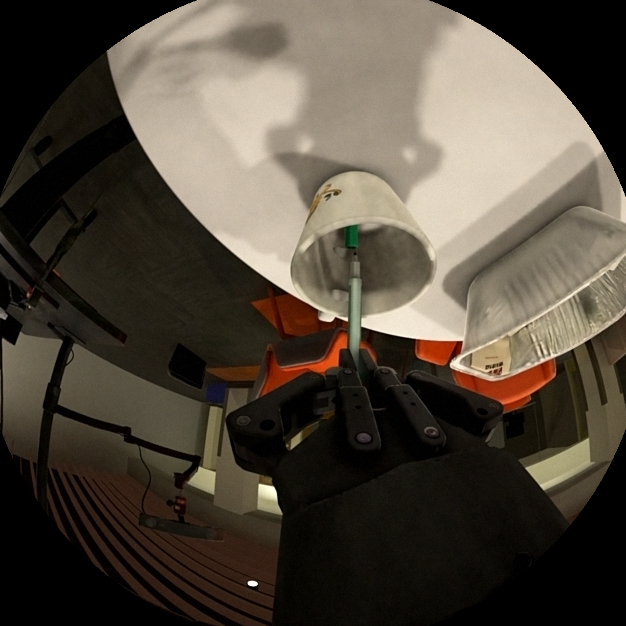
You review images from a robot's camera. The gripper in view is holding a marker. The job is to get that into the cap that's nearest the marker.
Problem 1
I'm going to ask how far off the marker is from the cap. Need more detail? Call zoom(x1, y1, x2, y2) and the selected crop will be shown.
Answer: zoom(310, 220, 410, 320)
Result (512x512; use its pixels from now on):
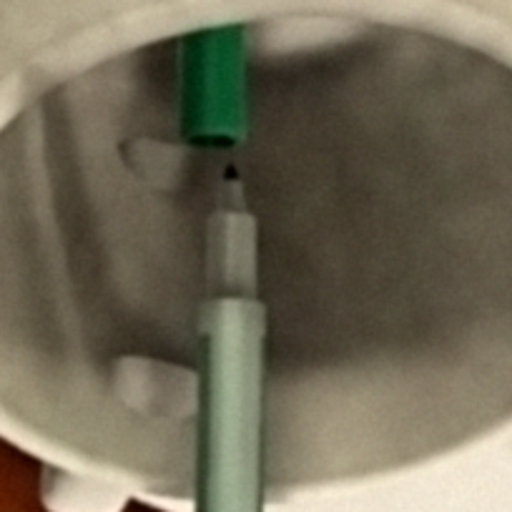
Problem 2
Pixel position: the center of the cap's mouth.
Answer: (211, 140)
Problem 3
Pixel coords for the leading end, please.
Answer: (231, 163)
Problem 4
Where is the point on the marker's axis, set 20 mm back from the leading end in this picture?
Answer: (231, 294)
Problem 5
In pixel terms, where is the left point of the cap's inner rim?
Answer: (187, 140)
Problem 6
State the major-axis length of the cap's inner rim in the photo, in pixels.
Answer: 47
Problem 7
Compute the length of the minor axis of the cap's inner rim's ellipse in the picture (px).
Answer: 13
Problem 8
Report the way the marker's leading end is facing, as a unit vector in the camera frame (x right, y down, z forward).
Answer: [0.03, -1.00, 0.02]
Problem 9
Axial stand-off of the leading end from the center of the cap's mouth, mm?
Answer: 4.3 mm
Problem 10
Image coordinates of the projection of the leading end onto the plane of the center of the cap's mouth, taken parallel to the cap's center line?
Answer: (231, 136)
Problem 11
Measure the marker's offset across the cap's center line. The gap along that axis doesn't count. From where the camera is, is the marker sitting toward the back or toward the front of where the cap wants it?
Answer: front
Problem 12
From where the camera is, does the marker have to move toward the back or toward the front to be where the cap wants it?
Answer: back
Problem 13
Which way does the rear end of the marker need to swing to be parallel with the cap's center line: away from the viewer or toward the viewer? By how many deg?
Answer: 1.3° away
